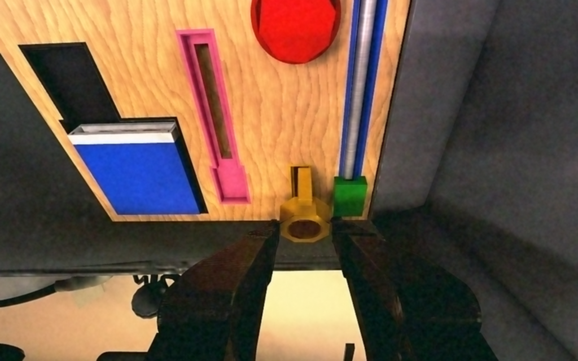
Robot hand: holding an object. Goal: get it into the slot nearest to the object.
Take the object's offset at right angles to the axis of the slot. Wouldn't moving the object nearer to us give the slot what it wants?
No
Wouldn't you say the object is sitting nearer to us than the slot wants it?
Yes
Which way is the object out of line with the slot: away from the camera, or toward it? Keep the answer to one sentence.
It is out of line toward the camera.
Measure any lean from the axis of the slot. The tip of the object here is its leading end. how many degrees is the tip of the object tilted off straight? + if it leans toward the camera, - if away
+8.0°
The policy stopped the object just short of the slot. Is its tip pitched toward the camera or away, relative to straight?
Its tip is pitched toward the camera.
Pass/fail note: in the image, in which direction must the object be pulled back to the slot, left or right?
Left
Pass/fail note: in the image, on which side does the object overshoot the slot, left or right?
Right
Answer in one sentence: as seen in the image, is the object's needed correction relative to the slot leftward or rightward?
Its needed correction is leftward.
